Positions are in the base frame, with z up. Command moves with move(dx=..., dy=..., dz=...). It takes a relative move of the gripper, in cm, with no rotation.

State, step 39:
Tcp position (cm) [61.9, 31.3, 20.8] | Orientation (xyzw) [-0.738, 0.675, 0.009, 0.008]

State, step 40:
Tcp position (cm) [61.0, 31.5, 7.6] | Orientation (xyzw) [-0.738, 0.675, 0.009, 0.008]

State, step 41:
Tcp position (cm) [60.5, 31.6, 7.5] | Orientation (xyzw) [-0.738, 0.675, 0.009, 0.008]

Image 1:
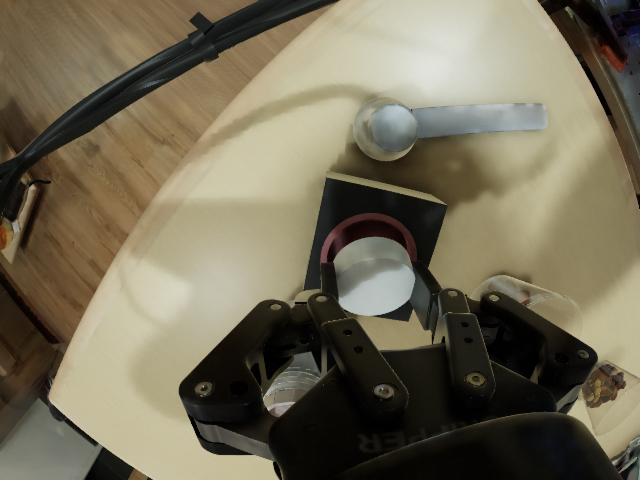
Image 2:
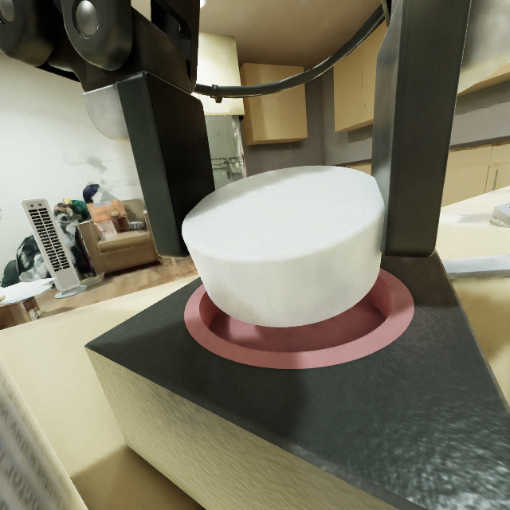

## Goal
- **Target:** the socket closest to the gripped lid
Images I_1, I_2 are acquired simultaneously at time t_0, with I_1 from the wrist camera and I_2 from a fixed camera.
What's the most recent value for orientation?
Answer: [-0.738, 0.675, 0.009, 0.008]

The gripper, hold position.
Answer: move(dx=0.0, dy=0.0, dz=0.0)

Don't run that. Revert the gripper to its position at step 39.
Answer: move(dx=1.4, dy=-0.3, dz=13.3)
